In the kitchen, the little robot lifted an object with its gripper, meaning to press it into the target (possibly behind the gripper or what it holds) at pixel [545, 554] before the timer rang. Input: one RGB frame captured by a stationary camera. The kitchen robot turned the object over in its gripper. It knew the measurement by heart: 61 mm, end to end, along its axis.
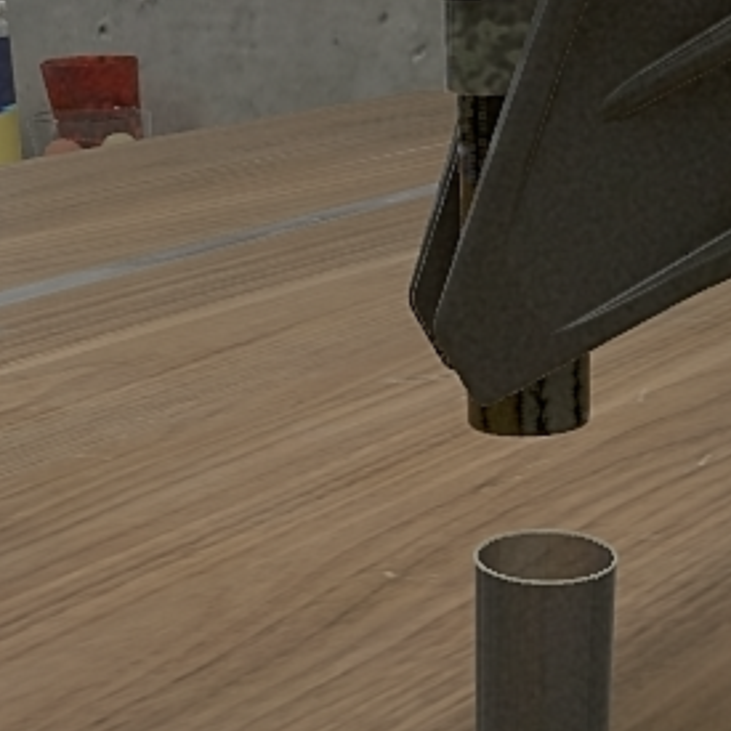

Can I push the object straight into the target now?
No. Tilt the object's top 3 degrees towards the camera, pivoting on its leading end. Shift the object 0.0025 m right and 0.0034 m towards the camera. Then guide it straight in.
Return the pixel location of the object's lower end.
[528, 422]
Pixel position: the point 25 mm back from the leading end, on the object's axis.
[524, 228]
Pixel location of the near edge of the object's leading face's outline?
[527, 438]
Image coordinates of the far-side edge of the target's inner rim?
[545, 530]
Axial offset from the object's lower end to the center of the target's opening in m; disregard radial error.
0.0171 m
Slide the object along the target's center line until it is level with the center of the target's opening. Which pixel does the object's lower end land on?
[526, 545]
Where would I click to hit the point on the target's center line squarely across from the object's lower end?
[547, 430]
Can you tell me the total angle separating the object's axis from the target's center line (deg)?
3
